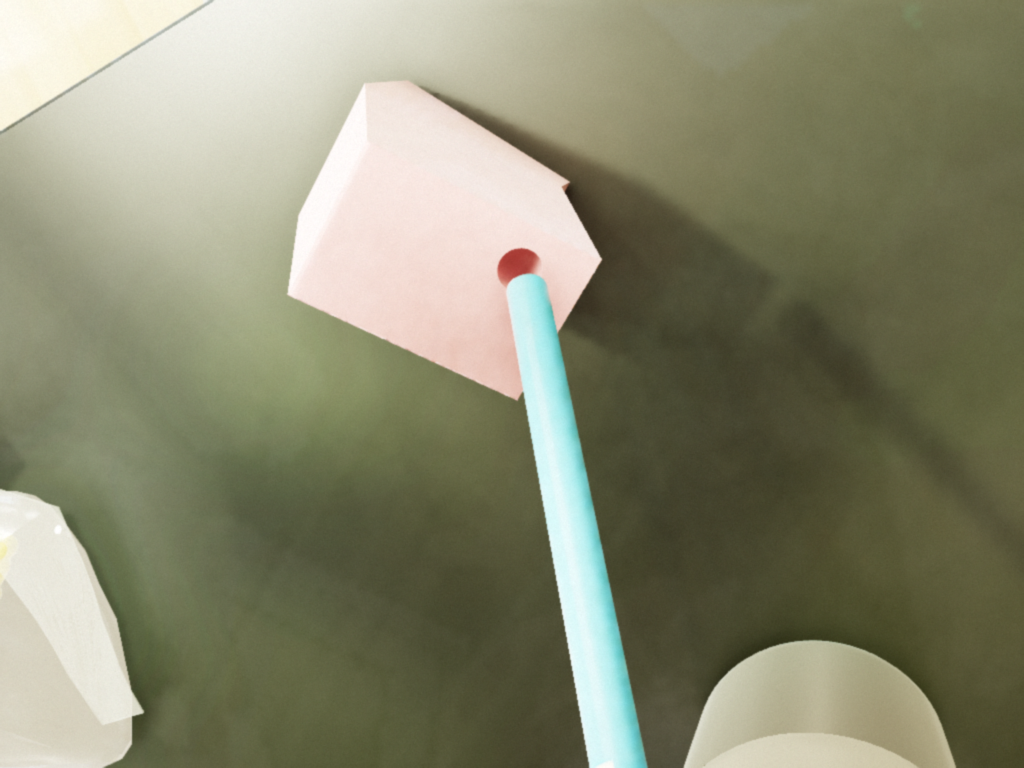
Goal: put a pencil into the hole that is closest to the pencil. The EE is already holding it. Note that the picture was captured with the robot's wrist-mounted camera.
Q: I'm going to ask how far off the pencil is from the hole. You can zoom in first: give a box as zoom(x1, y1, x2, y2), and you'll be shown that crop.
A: zoom(350, 150, 620, 420)
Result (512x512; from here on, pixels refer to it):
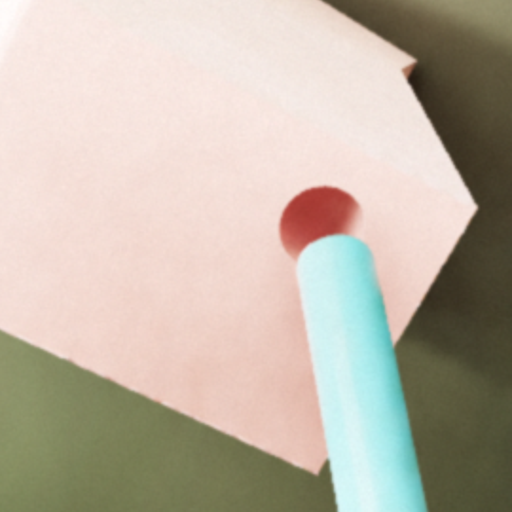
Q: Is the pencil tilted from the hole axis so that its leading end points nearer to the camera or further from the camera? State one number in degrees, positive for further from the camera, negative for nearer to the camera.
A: -24
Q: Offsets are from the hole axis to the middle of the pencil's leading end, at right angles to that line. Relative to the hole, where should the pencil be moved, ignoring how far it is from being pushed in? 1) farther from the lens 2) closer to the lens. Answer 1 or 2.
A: 1
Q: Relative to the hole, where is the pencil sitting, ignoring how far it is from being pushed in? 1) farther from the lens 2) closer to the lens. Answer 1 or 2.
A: 2
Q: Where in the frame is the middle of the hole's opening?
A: (322,227)
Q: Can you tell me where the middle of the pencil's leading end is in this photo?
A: (334,257)
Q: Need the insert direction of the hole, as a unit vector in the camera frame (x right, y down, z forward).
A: [-0.12, -0.42, 0.90]
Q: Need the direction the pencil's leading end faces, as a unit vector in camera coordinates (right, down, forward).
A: [-0.13, -0.76, 0.64]
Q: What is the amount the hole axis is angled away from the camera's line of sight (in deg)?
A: 21°
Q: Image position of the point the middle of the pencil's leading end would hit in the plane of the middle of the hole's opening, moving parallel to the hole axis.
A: (312,197)
